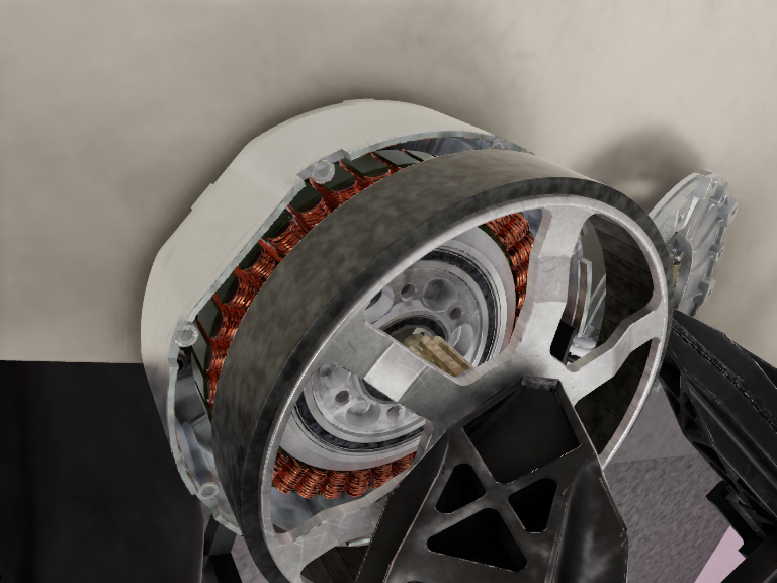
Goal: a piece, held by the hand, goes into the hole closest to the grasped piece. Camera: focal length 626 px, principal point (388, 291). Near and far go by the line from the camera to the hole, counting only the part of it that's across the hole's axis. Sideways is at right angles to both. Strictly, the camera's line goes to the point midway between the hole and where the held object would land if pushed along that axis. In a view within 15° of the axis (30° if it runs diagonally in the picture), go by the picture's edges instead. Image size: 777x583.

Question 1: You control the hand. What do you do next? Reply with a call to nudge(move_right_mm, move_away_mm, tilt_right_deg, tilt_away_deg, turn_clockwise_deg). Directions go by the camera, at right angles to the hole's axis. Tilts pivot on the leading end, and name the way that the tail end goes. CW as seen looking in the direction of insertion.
nudge(-2.8, 3.4, 0, -1, 0)
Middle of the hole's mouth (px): (405, 360)
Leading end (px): (412, 346)
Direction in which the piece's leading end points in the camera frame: [-0.49, -0.44, 0.75]
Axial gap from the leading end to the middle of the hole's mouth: 2.0 mm
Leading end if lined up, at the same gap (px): (410, 365)
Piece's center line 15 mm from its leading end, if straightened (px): (454, 389)
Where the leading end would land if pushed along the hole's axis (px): (407, 341)
